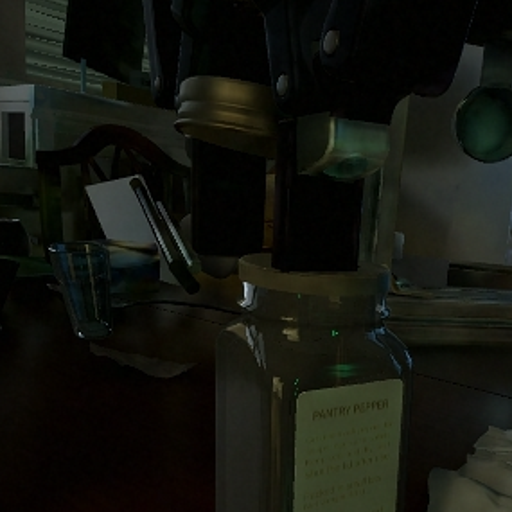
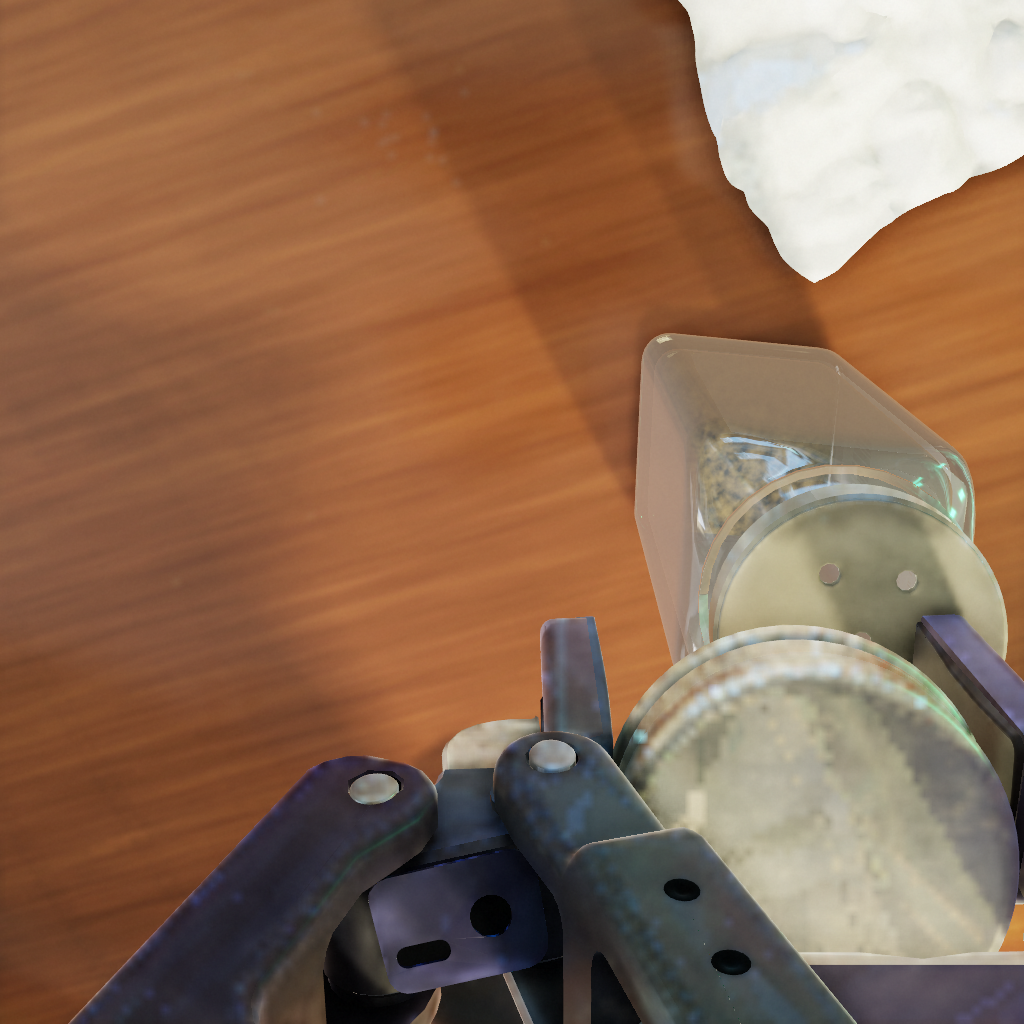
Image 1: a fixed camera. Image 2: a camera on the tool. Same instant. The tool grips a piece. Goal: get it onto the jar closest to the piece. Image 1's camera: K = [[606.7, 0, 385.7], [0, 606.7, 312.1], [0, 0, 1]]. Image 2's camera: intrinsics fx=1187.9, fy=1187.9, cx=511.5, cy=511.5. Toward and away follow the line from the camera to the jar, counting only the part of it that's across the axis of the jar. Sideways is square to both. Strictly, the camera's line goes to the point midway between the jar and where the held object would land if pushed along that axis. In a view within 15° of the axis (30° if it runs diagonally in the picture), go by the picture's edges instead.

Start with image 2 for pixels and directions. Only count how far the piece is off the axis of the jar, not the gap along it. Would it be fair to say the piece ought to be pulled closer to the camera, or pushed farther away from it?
pulled
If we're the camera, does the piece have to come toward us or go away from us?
toward us
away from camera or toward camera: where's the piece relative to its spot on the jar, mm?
away from camera, 0.6 mm
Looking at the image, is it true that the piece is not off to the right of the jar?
Yes
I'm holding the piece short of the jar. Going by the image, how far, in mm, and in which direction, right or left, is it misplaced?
17.8 mm, left
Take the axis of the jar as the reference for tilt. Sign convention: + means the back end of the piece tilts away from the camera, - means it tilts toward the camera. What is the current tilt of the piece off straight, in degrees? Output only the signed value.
-6
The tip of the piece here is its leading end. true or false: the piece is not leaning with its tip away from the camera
false
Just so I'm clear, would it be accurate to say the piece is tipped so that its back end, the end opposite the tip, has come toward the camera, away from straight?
Yes
